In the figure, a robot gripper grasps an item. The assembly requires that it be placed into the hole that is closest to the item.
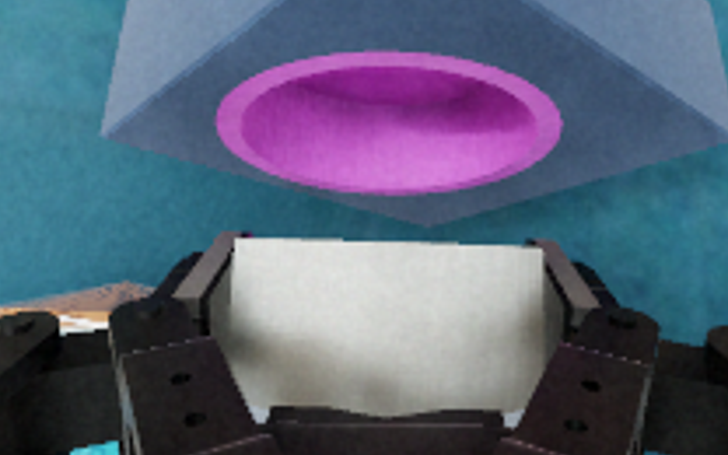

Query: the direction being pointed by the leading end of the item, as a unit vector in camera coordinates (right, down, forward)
[0.03, -0.99, 0.16]
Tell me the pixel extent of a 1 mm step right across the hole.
4.5
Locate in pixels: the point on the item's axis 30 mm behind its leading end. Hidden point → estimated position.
(385, 389)
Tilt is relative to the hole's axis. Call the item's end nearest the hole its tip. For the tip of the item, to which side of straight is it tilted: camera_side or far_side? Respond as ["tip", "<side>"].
["tip", "camera_side"]
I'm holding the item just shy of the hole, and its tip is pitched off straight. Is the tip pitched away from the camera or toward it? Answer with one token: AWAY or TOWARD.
TOWARD
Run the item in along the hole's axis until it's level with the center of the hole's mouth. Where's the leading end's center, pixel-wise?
(391, 146)
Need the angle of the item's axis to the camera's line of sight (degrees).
89.4°
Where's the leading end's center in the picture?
(389, 244)
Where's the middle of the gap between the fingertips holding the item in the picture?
(387, 276)
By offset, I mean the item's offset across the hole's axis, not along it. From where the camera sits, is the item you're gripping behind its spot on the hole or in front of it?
Behind
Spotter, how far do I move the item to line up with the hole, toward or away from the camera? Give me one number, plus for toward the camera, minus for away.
+4.1 mm
